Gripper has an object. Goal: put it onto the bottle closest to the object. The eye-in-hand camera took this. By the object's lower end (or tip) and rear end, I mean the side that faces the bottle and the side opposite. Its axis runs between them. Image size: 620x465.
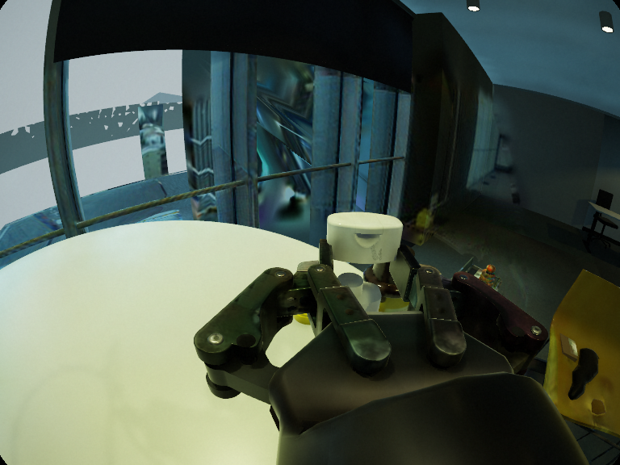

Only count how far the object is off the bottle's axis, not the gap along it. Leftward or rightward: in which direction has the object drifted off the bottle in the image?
Rightward
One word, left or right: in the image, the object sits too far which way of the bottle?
right
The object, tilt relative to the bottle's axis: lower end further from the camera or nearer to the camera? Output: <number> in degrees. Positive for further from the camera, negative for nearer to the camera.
-4
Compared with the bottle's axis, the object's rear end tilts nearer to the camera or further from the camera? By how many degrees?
4° further
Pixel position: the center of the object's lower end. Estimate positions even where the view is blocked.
[362, 253]
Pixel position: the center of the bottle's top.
[350, 279]
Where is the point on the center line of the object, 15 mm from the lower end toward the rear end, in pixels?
[364, 231]
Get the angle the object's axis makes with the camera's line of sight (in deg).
65
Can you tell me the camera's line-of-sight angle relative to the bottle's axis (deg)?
56
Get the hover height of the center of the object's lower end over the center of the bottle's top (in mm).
21.1
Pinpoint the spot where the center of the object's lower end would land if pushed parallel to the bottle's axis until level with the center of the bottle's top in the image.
[358, 280]
